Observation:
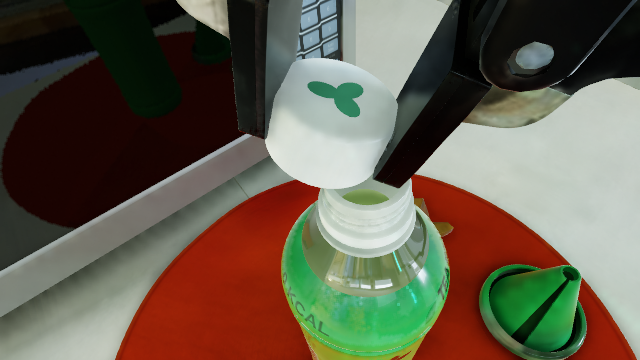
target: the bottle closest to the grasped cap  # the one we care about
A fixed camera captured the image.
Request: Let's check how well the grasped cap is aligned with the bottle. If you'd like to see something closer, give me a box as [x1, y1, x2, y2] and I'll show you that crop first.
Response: [180, 30, 490, 340]
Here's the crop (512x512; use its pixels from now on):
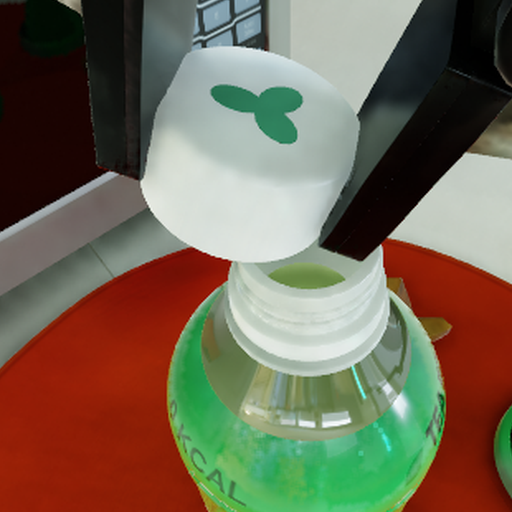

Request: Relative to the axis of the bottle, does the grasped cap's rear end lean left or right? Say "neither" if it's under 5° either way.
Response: right

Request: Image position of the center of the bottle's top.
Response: (307, 239)

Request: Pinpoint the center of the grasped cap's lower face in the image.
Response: (235, 188)

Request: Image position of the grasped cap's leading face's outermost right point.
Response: (326, 205)

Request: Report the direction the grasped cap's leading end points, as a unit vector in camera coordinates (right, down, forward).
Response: [-0.23, 0.61, 0.76]

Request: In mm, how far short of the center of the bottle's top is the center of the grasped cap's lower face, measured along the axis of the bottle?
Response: 13.3 mm

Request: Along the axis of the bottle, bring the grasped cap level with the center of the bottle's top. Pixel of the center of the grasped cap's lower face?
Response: (241, 242)

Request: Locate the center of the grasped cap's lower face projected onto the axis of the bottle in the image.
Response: (309, 184)

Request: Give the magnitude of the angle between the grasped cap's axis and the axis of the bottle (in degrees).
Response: 18
